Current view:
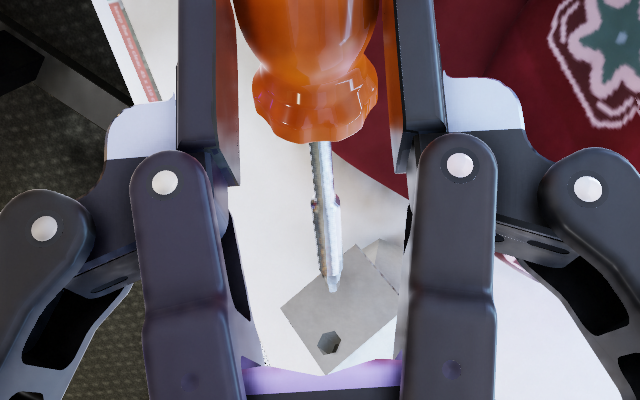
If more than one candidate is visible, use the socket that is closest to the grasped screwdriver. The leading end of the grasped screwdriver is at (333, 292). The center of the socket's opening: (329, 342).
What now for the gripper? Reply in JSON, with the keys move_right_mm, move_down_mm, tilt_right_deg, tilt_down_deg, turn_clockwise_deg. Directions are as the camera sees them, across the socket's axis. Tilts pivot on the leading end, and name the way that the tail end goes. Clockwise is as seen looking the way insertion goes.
{"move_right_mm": -9.0, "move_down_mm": 13.2, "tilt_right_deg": -20, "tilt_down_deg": 2, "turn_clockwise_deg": 0}
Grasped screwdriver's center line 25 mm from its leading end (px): (330, 260)
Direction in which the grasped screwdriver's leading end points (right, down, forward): [0.06, 0.55, 0.83]
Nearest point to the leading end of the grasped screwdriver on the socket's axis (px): (311, 328)
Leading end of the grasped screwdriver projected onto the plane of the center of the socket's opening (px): (349, 307)
